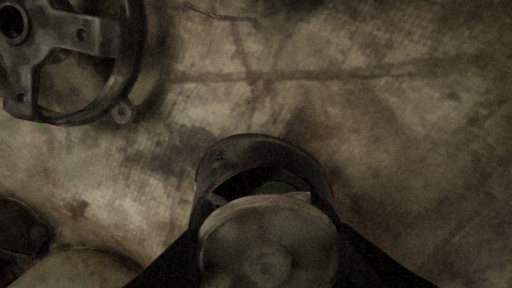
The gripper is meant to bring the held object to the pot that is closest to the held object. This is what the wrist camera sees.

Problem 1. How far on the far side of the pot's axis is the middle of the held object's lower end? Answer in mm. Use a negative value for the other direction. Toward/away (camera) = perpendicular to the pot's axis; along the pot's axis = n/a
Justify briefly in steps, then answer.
Leading end at (267, 251), pot at (268, 244)
Gap along the axis ≈ 36.3 mm
Pushed straight in, it lands at (284, 196)
Its miss has a component of 51.0 px nearer to the camera
Scale that way ≈ 2.08 px/mm
Offset = 51.0 / 2.08 = 24.5 mm
Answer: -24.5
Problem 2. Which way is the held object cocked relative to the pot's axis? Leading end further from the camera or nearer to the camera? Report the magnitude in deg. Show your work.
Leading end at (267, 251)
10 mm back along its center line: (269, 275)
If it were straight, that would be at (260, 272)
The difference has a component of 0.2 px further from the camera
At about 2.81 px/mm, that's 0.2 / 2.81 = 0.1 mm
Its back end leans asin(0.1 / 10) = 1° that way, so its leading end points nearer to the camera
Answer: Nearer, 1°
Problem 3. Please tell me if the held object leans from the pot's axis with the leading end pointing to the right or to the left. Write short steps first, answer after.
Leading end at (267, 251)
10 mm back along its center line: (269, 275)
If it were straight, that would be at (260, 272)
The difference has a component of 8.9 px to the right
At about 3.55 px/mm, that's 8.9 / 3.55 = 2.5 mm
Its back end leans asin(2.5 / 10) = 14° that way, so its leading end points to the left
Answer: Left
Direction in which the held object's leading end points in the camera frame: [-0.03, -0.41, 0.91]
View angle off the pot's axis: 37°
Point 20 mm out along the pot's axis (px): (258, 276)
